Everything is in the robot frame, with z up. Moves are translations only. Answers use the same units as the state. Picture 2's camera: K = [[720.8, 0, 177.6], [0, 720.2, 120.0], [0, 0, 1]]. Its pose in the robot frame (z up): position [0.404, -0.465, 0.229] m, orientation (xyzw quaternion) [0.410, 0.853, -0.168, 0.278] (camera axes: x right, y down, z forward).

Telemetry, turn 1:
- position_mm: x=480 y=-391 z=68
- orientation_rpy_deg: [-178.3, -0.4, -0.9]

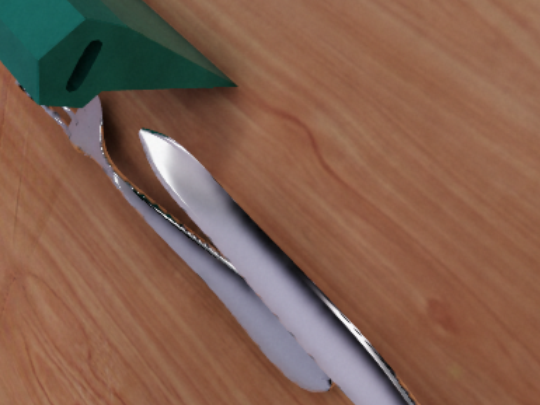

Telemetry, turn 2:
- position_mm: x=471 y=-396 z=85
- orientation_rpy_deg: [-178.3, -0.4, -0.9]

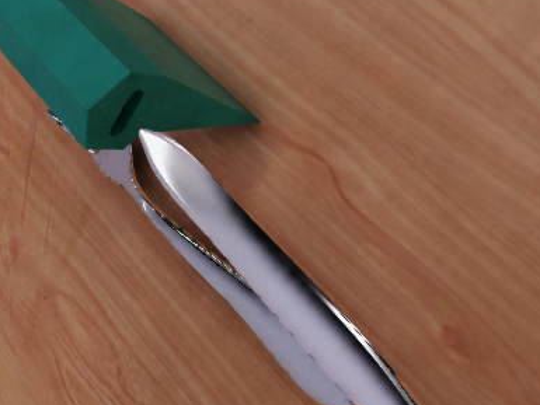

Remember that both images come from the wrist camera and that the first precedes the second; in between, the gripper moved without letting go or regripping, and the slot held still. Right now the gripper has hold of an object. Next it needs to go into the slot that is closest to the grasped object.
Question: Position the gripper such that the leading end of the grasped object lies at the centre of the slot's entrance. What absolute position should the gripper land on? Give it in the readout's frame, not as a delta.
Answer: x=473 y=-406 z=80
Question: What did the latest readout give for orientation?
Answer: [-178.3, -0.4, -0.9]
